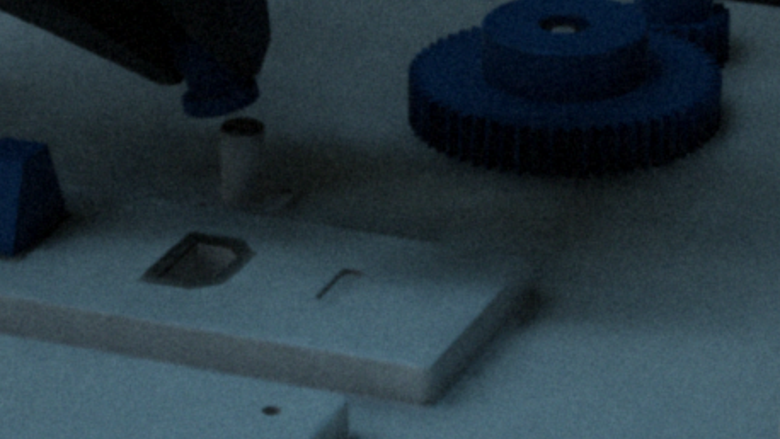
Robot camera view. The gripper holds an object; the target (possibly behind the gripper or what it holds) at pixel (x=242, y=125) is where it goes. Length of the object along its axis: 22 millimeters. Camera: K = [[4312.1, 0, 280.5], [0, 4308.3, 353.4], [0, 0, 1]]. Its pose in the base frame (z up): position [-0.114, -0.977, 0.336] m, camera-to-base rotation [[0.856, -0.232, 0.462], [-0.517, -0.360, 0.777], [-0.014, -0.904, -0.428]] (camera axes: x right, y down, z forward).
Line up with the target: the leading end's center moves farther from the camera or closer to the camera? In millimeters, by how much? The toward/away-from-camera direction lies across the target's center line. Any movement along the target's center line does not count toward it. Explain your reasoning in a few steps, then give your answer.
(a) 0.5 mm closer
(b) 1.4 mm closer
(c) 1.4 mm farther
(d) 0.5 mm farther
Leading end at (222, 105), target at (242, 125)
Gap along the axis ≈ 3.7 mm
Pushed straight on, it lands at (223, 123)
Its miss has a component of 2.8 px farther from the camera
Scale that way ≈ 1.99 px/mm
Offset = 2.8 / 1.99 = 1.4 mm
So: b

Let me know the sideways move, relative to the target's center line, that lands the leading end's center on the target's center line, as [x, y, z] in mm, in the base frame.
[2.5, -3.0, 0.0]

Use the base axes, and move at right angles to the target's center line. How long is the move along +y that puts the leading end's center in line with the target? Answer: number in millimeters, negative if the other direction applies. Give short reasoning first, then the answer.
Move right ≈ 3.7 mm, along [0.87, -0.50, 0.00]
Move farther from the camera ≈ -1.4 mm, along [0.50, 0.87, 0.00]
y: 3.7 × -0.5 + -1.4 × 0.87 = -3.1 mm
So: -3.1

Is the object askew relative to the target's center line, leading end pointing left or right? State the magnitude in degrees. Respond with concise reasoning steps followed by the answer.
Leading end at (222, 105)
10 mm back along its center line: (210, 55)
If it were straight, that would be at (221, 56)
The difference has a component of 11.6 px left
At about 5.28 px/mm, that's 11.6 / 5.28 = 2.2 mm
Its tail end leans asin(2.2 / 10) = 13° that way, so its leading end points right
So: 13 degrees right

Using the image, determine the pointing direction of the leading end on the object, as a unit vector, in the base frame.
[0.14, -0.20, -0.97]

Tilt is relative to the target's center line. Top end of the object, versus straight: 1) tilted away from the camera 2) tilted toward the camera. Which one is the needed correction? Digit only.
2

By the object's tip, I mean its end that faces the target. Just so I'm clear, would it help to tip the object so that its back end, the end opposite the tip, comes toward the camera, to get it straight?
Yes

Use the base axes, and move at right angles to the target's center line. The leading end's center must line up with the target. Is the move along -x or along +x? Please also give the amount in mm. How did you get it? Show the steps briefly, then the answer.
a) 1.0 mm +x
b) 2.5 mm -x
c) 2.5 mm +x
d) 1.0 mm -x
Move right ≈ 3.7 mm, along [0.87, -0.50, 0.00]
Move farther from the camera ≈ -1.4 mm, along [0.50, 0.87, 0.00]
x: 3.7 × 0.87 + -1.4 × 0.5 = 2.5 mm
So: c

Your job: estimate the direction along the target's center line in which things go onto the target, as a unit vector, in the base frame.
[0.00, 0.00, -1.00]

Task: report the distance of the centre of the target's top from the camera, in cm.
82.1 cm

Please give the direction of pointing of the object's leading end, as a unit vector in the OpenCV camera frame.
[0.24, 0.92, 0.32]
